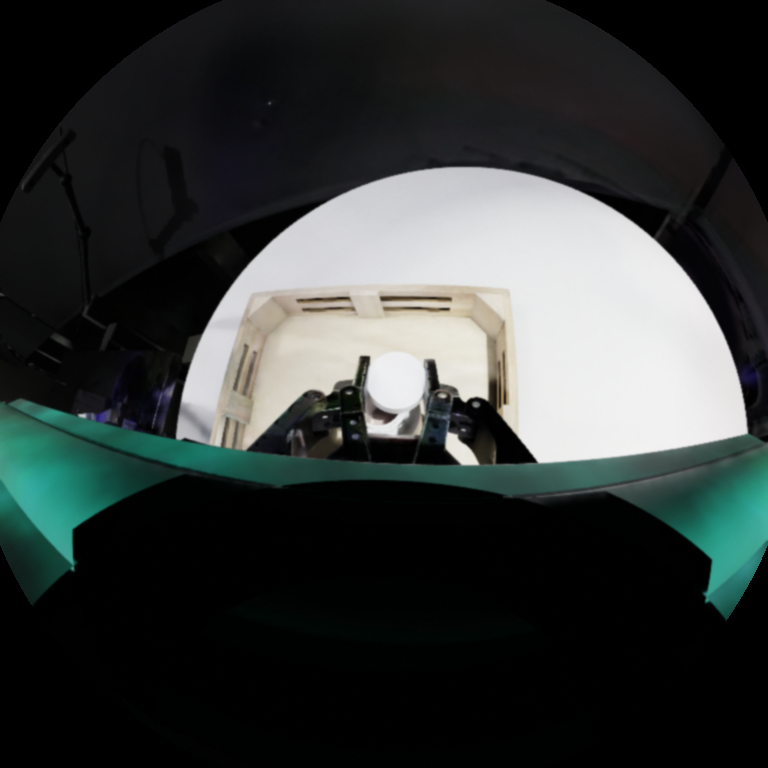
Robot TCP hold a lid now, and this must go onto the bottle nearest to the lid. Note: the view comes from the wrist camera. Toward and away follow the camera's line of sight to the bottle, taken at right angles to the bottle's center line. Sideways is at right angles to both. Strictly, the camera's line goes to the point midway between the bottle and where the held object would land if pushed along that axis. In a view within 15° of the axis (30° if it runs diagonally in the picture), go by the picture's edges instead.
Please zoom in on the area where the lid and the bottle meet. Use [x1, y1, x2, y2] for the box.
[310, 340, 460, 490]
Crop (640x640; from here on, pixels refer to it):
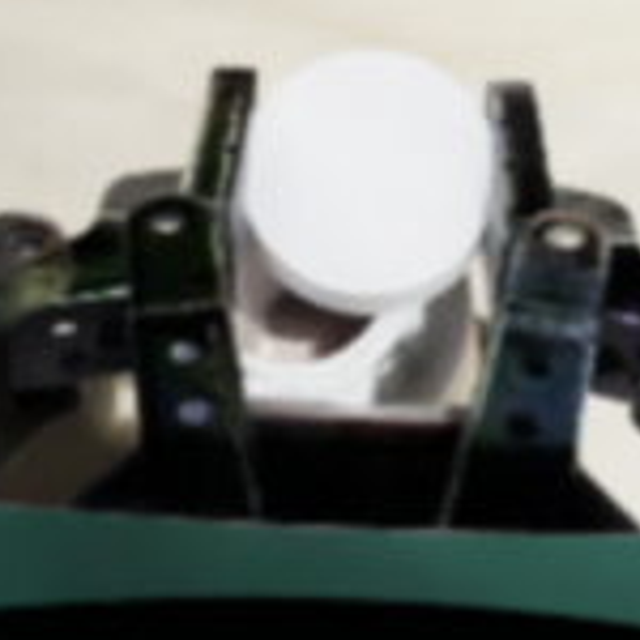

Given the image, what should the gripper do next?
Tilt the lid's back end 7° left and 4° farther from the camera, pivoting on its lower end. Move the lid 16.3 mm left and 4.0 mm closer to the camera. Then guide it straight on.
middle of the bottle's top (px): (293, 268)
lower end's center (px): (367, 190)
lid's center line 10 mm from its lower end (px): (369, 169)
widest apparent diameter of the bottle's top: 216 px
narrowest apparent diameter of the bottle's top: 204 px
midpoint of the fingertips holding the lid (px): (370, 121)
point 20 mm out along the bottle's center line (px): (268, 233)
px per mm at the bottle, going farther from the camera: 5.9
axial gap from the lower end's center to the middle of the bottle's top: 5.2 mm
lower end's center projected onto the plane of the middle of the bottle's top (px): (371, 201)
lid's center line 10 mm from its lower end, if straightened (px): (359, 169)
